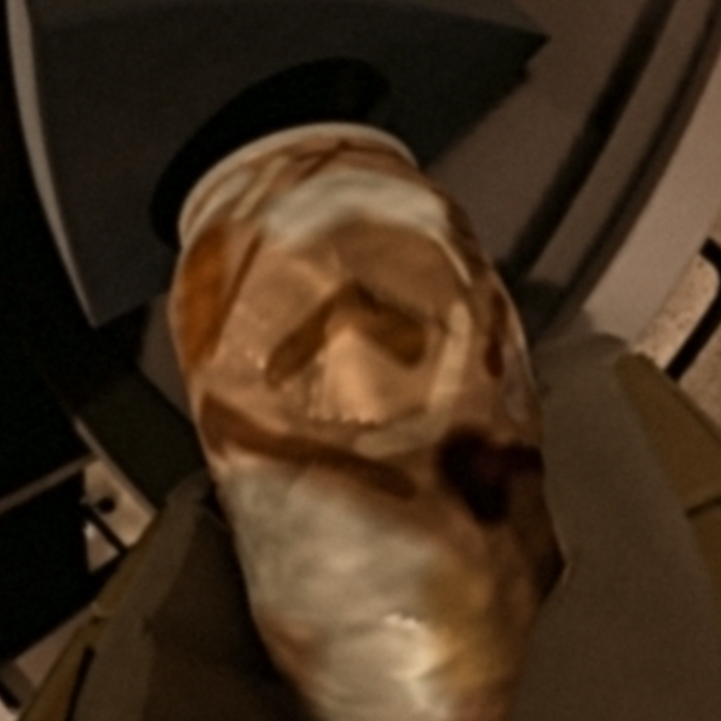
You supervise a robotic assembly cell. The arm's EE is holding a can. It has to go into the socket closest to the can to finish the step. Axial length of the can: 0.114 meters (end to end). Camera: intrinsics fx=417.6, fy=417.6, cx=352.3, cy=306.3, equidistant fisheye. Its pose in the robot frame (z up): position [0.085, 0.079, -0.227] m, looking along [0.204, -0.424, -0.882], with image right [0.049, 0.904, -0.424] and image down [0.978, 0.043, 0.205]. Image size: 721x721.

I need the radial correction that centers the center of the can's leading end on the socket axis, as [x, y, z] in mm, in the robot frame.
[-0.2, 0.3, -3.3]
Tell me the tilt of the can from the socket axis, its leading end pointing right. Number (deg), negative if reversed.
+14
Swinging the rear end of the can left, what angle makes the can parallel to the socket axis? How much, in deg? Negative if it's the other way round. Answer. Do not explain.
-14
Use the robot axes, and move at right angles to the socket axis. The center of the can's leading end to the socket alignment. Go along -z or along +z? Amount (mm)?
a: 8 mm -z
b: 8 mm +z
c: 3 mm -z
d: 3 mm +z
c
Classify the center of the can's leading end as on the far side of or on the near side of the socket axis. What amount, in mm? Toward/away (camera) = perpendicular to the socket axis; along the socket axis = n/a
3 mm to the near side
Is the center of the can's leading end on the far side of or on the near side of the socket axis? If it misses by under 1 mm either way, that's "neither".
near side
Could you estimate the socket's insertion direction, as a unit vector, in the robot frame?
[-0.82, -0.58, 0.00]
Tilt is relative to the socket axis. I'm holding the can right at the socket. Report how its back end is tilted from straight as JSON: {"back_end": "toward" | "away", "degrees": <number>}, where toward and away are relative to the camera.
{"back_end": "toward", "degrees": 14}
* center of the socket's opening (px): [279, 166]
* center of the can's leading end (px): [301, 211]
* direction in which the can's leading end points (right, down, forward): [-0.32, -0.90, 0.31]
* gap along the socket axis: 14 mm
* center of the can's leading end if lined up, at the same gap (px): [310, 210]
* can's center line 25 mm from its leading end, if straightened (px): [364, 302]
